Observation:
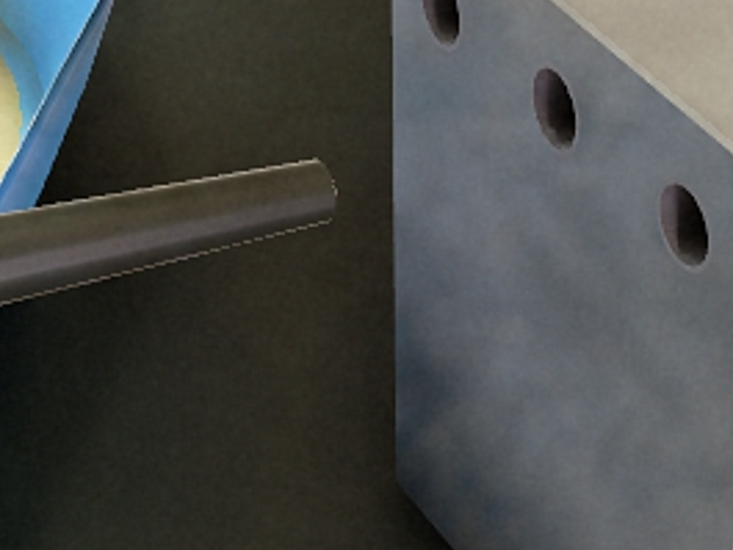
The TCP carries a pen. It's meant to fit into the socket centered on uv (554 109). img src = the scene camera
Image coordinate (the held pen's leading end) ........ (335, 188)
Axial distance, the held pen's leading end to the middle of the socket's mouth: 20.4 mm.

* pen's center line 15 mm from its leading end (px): (109, 235)
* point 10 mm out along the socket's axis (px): (428, 144)
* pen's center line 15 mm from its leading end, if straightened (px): (109, 252)
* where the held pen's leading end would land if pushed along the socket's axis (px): (609, 110)

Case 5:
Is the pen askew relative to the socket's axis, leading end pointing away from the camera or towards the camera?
away

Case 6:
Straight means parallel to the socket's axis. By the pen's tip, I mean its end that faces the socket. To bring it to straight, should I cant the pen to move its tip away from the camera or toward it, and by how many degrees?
Tip toward the camera, 3°

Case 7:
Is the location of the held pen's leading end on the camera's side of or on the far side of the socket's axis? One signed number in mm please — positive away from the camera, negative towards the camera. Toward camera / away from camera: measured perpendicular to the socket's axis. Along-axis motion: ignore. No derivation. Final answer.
-7.7

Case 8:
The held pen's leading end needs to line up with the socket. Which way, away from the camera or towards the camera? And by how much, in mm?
away, 7.7 mm

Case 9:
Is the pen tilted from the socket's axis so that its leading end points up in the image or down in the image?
down

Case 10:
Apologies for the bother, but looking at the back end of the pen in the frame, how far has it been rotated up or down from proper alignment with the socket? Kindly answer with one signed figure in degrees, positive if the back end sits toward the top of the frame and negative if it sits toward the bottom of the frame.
+4°
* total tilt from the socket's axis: 5°
